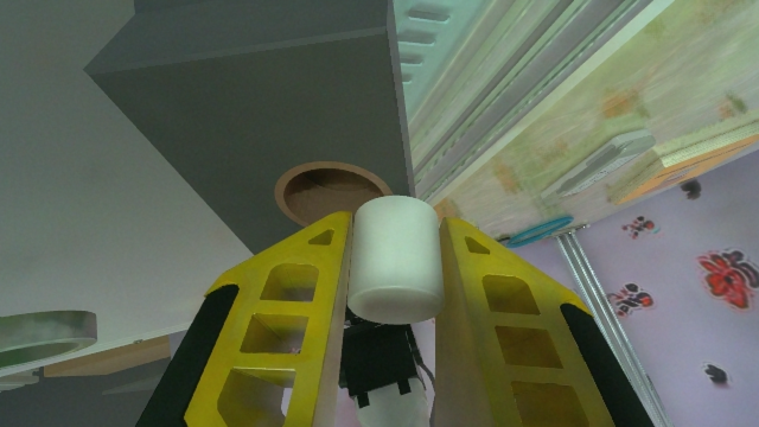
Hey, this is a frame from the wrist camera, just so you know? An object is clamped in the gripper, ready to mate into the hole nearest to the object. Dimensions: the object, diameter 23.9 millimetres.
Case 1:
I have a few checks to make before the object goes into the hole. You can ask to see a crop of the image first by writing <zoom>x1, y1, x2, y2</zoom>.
<zoom>200, 20, 570, 390</zoom>
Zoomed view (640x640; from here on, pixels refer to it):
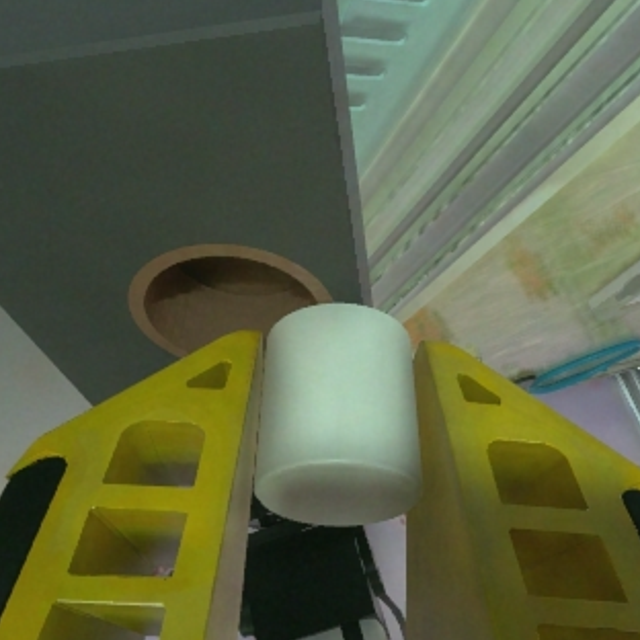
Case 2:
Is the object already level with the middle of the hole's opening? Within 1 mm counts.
Yes
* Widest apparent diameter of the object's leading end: 144 px
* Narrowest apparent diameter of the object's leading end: 83 px
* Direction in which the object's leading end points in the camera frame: [0.03, -0.81, 0.59]
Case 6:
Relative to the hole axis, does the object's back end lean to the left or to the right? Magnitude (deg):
0.5° right
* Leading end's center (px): [338, 348]
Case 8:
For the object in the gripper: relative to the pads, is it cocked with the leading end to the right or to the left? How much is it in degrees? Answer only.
0.6° left
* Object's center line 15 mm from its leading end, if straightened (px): [336, 430]
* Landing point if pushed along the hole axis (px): [338, 345]
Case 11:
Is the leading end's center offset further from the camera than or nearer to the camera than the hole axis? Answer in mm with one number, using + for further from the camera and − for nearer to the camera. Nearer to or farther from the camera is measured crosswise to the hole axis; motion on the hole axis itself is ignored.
5.8
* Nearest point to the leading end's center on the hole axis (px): [233, 320]
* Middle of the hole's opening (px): [233, 316]
